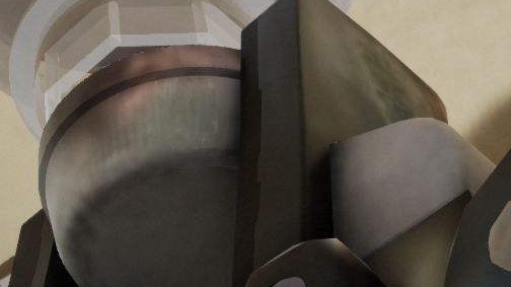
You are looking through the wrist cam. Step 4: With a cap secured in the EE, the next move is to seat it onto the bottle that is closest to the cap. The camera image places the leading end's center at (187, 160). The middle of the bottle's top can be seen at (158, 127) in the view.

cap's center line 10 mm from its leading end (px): (196, 235)
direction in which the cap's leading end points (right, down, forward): [-0.12, -0.69, 0.71]
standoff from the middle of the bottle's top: 5.5 mm
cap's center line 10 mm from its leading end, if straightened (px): (195, 228)
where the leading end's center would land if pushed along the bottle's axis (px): (183, 126)
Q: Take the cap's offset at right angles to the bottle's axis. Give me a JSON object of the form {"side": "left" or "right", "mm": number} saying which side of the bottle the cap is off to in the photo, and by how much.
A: {"side": "right", "mm": 2.6}
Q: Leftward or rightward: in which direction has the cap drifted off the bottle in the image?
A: Rightward
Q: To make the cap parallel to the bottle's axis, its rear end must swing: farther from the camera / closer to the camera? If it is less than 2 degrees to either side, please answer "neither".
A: closer
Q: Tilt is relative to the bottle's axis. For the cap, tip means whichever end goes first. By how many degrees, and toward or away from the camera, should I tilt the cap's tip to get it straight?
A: 5.3 degrees, away from the camera.
